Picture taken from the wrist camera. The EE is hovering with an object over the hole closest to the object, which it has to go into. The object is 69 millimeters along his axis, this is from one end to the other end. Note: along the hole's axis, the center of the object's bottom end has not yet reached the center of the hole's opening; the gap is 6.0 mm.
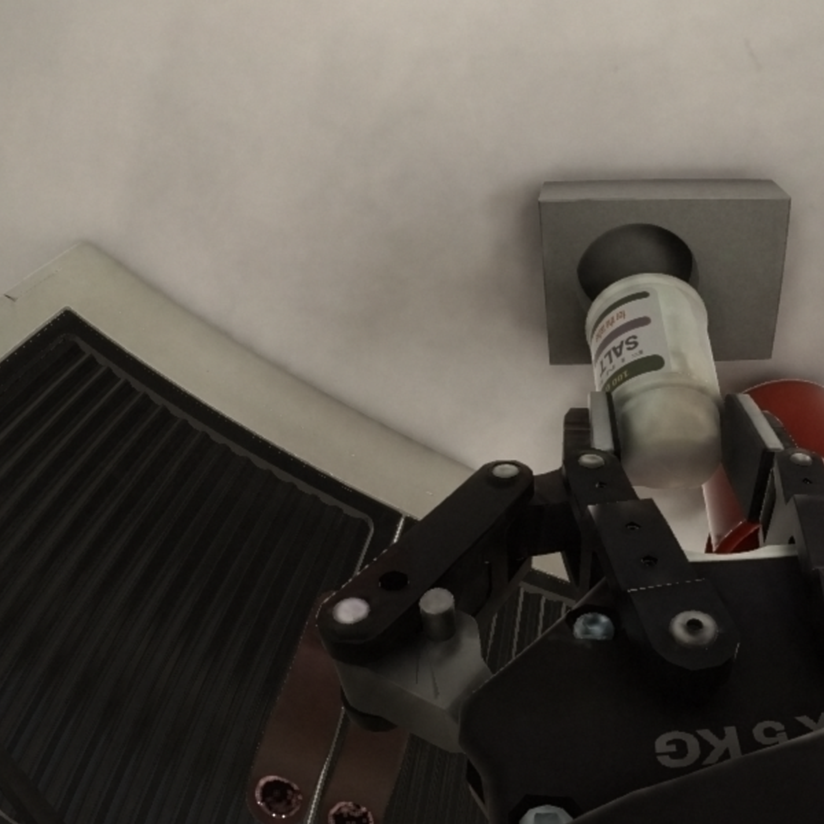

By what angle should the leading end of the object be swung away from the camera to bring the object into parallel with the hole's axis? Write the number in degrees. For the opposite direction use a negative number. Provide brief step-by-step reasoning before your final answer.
If it were straight, the object would be seen about 30° from end-on
It's seen about 38° from end-on
Its rear end leans 38 - 30 = 8° away from the camera, so its leading end points towards the camera
Answer: +8
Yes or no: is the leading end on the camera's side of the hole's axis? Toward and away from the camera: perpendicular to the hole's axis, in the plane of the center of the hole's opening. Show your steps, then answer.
Leading end at (646,323), hole at (637,282)
Gap along the axis ≈ 6.0 mm
Pushed straight in, it lands at (644,315)
Its miss has a component of 34.0 px away from the camera
Scale that way ≈ 2.4 px/mm
Offset = 34.0 / 2.4 = 14.2 mm
Answer: No
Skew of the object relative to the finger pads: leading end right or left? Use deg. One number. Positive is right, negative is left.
-1
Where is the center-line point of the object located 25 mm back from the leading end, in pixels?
(655,368)
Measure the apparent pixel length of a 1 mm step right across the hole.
2.7
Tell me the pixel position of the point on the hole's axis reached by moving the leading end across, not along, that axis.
(638,289)
